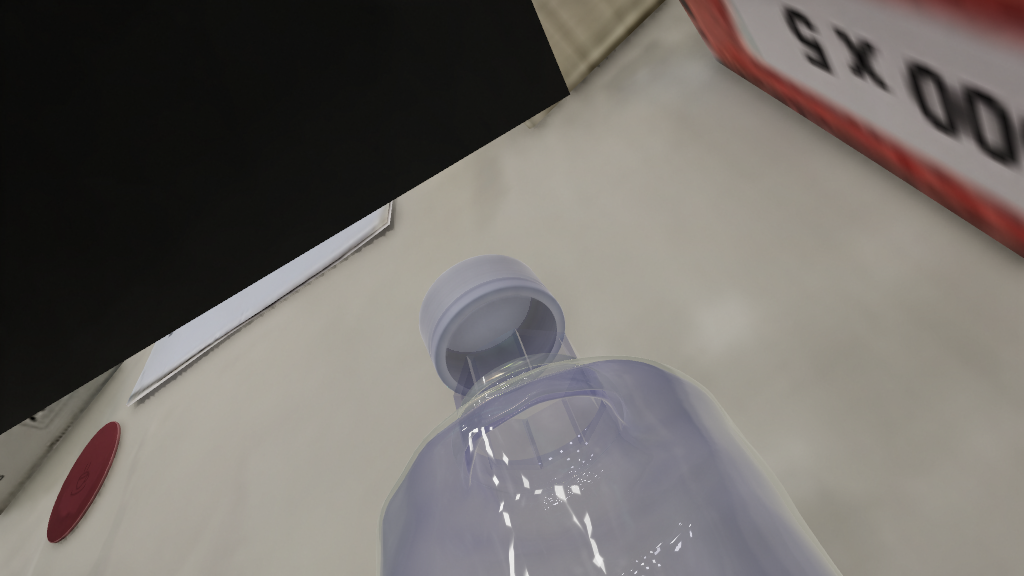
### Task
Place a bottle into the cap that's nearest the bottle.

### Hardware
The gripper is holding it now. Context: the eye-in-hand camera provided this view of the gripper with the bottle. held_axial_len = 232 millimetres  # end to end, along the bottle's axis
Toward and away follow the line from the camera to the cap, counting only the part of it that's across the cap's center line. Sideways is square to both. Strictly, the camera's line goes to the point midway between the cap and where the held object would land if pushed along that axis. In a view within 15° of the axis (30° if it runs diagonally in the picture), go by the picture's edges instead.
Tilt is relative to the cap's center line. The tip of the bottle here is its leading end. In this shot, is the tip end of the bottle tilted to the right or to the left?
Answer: It's tilted to the right.
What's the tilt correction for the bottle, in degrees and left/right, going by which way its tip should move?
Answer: 9° left
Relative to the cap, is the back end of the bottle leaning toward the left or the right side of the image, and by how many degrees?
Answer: Toward the left side, 9 degrees
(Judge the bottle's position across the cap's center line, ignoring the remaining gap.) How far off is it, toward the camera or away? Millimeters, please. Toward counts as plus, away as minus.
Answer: +7.2 mm
